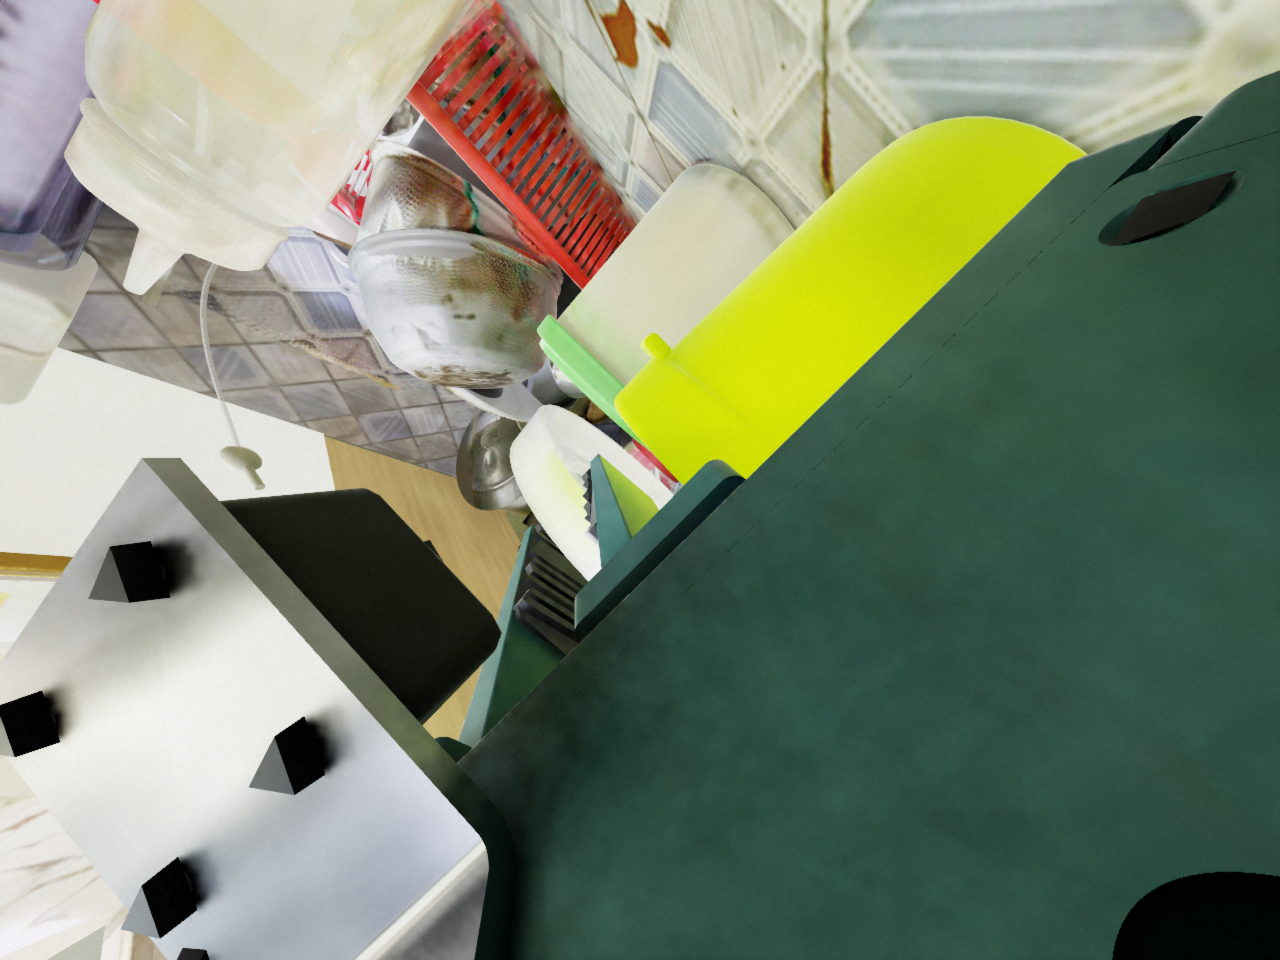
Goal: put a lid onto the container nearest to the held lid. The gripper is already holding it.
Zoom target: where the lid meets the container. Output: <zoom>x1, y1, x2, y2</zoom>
<zoom>420, 290, 970, 840</zoom>
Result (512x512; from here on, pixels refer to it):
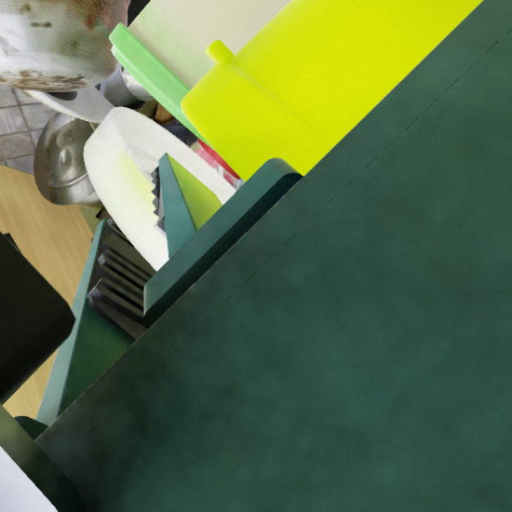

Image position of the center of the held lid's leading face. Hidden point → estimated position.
x=221, y=200

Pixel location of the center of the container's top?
x=275, y=195

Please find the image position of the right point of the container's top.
x=374, y=291

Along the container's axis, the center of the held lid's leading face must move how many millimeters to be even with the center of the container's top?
19 mm

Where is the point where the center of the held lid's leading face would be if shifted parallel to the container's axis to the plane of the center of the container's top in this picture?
x=250, y=171

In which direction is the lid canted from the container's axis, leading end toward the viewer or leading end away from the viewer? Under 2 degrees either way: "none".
none

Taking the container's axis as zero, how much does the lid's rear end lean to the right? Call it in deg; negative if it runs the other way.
0

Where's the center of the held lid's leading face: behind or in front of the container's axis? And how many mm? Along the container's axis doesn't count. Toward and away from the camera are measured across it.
Unclear from this view: probably between 24 mm in front and 1 mm behind. I'd look again from closer, or from another side.

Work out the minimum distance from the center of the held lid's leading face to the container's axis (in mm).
17 mm
